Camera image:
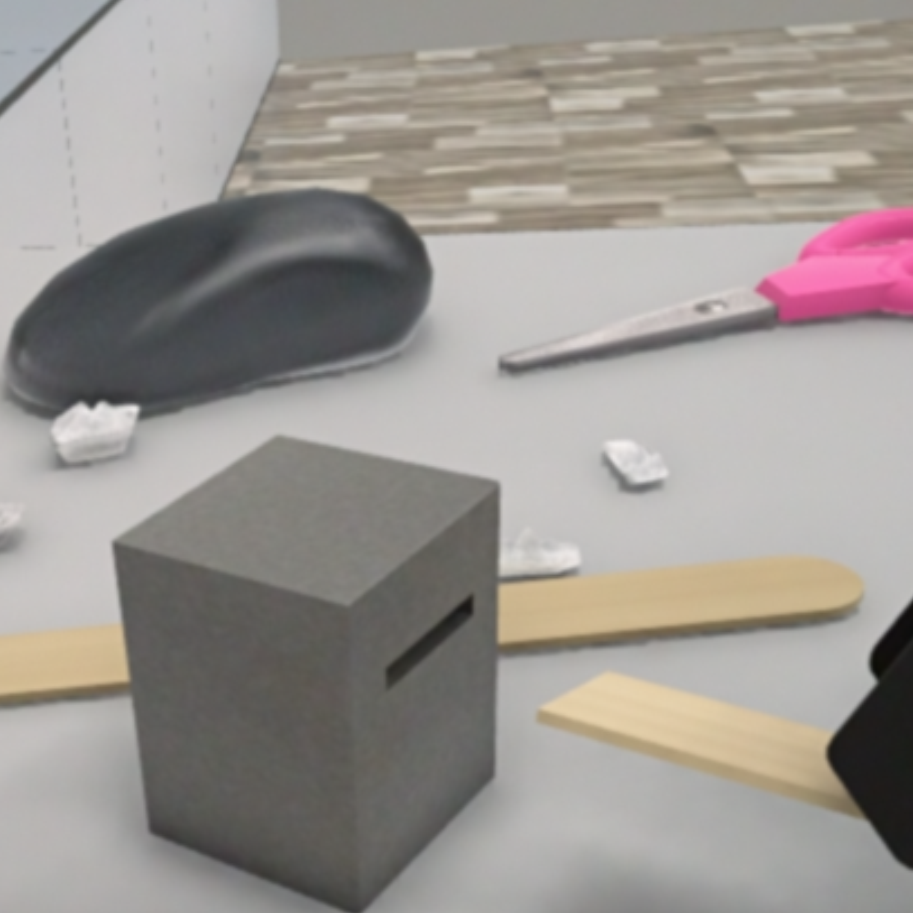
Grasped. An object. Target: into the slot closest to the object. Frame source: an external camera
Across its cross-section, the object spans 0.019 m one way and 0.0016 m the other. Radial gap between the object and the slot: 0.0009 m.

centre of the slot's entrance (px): (431, 640)
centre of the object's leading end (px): (573, 695)
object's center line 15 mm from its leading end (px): (700, 731)
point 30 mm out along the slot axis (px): (669, 707)
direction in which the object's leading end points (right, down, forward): [-0.78, -0.27, 0.56]
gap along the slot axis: 18.9 mm
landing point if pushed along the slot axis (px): (428, 654)
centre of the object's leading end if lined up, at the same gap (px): (576, 681)
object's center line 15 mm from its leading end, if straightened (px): (700, 732)
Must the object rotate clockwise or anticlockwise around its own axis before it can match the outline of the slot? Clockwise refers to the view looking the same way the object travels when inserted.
anticlockwise
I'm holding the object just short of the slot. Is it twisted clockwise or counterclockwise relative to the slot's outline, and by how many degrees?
Clockwise, 15.4 degrees.
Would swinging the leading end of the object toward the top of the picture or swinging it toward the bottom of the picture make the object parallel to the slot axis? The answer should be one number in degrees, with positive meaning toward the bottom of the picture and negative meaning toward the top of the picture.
-0.1
